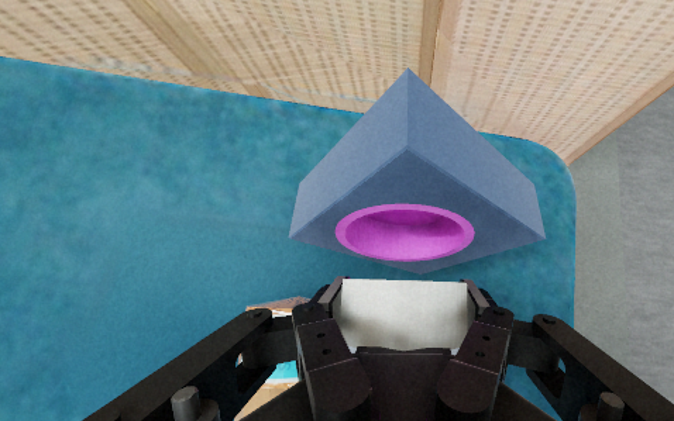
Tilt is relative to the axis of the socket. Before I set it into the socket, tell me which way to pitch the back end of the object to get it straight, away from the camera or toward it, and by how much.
Toward the camera by 14°
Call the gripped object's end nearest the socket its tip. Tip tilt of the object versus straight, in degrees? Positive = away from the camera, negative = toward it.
-14°
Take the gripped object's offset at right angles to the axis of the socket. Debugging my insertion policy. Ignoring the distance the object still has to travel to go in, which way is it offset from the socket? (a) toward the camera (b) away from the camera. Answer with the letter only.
b
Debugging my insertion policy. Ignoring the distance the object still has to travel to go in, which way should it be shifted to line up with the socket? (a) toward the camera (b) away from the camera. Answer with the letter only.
a
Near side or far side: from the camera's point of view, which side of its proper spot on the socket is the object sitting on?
Far side
